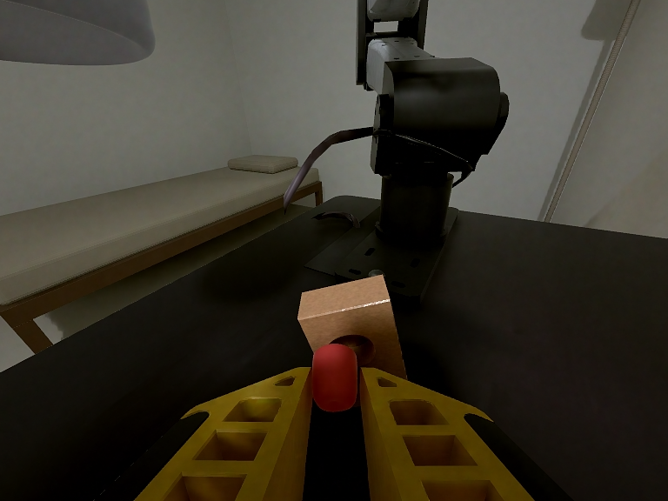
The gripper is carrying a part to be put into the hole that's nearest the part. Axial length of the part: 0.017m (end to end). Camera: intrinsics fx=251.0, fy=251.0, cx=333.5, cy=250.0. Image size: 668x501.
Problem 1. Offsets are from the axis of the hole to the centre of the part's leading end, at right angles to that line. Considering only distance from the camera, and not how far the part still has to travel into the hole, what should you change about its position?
Move it farther from the camera
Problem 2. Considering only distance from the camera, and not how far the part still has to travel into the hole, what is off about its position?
It is too close to the camera
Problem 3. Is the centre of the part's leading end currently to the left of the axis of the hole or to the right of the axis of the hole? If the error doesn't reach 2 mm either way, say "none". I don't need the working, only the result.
Left
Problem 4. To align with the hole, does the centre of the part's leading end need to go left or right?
Right
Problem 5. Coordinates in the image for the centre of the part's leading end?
(334, 356)
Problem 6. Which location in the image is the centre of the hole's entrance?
(351, 352)
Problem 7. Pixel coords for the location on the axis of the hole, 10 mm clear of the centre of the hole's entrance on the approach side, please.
(352, 375)
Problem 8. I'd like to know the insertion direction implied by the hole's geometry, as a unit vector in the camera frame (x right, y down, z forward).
[0.00, -0.48, 0.88]
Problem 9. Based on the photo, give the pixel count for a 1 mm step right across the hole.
2.6
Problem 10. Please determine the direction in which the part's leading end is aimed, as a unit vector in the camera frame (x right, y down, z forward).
[0.01, -0.54, 0.84]
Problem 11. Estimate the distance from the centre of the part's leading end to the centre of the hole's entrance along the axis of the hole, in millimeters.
3.4
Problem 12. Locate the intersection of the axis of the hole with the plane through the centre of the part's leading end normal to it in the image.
(351, 359)
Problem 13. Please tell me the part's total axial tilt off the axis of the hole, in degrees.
4
